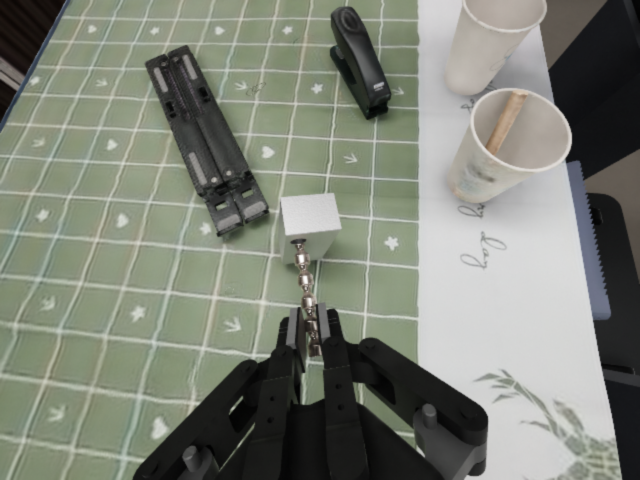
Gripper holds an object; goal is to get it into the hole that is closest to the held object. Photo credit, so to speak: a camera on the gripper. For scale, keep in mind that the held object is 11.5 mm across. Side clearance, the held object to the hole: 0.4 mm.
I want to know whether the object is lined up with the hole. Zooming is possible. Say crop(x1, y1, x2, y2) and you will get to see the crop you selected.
crop(250, 200, 350, 300)
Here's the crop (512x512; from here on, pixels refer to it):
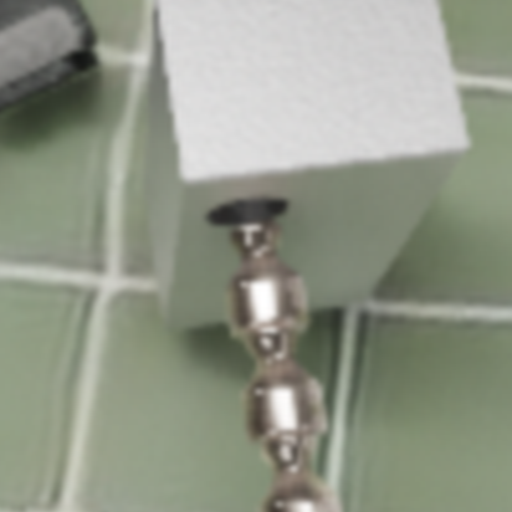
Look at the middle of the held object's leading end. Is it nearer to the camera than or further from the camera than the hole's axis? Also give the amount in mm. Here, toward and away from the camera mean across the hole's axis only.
Unclear from this view: somewhere between 3 mm nearer and 8 mm further. A closer look or another angle would help.
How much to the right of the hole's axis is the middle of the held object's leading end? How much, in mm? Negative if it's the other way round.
1
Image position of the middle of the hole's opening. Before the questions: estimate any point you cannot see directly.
(247, 211)
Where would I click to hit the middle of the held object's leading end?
(254, 229)
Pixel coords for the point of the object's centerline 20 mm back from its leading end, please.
(275, 359)
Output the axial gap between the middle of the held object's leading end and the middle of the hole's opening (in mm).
1 mm
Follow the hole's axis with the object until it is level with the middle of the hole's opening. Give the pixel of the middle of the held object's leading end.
(253, 220)
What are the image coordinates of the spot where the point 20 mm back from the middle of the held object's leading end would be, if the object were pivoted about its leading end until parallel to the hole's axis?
(276, 359)
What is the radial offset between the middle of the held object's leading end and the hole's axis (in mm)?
5 mm
